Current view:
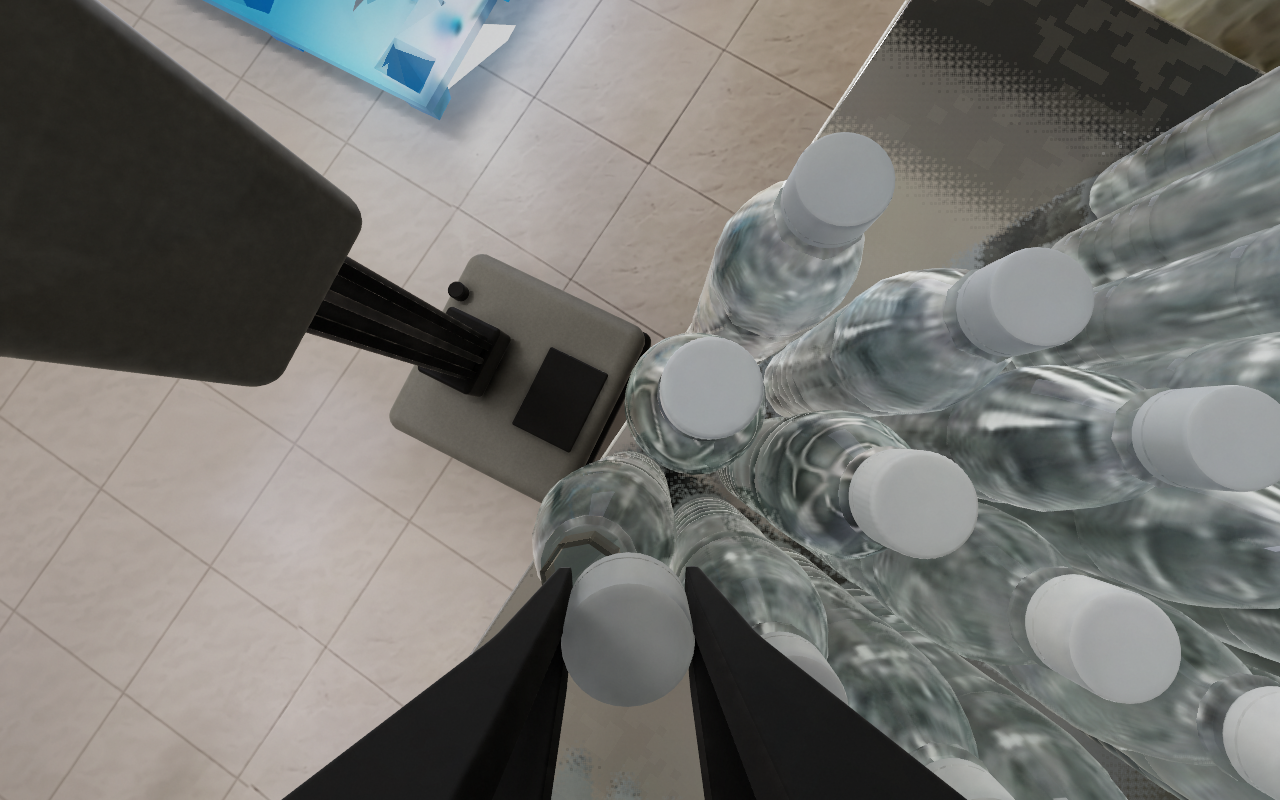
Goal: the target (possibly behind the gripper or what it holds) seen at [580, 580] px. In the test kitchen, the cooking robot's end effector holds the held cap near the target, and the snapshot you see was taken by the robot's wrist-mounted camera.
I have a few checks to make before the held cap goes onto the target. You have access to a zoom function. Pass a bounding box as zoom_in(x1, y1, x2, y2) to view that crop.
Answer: zoom_in(450, 430, 770, 750)
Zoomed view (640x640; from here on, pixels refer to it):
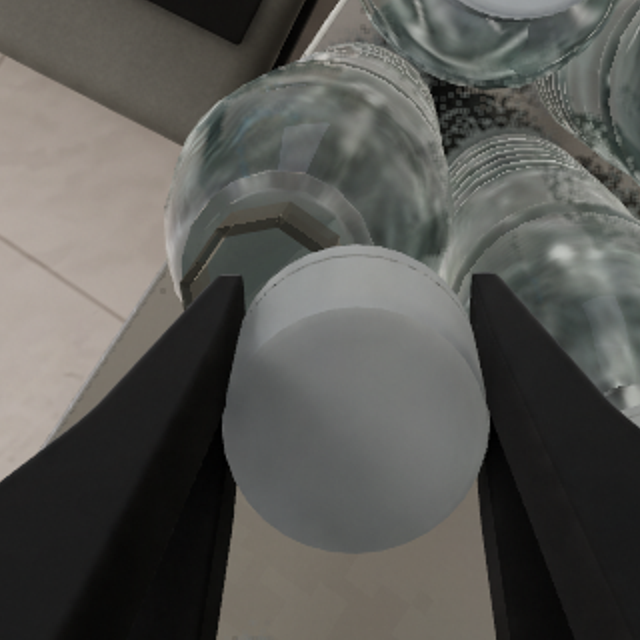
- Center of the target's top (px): (261, 301)
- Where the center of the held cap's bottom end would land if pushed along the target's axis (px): (363, 314)
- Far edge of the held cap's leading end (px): (316, 464)
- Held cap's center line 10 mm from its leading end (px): (356, 409)
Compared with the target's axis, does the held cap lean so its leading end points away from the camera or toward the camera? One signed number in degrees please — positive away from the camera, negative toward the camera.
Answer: -9
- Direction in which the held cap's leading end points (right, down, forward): [-0.03, -0.10, 0.99]
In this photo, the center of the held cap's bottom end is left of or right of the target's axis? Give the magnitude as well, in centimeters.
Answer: Right, 1.4 cm
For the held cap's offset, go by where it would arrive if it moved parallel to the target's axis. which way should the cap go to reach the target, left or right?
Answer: left
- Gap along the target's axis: 1.5 cm
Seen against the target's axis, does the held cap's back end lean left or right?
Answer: Right
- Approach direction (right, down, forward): [0.04, 0.08, 1.00]
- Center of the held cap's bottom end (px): (356, 357)
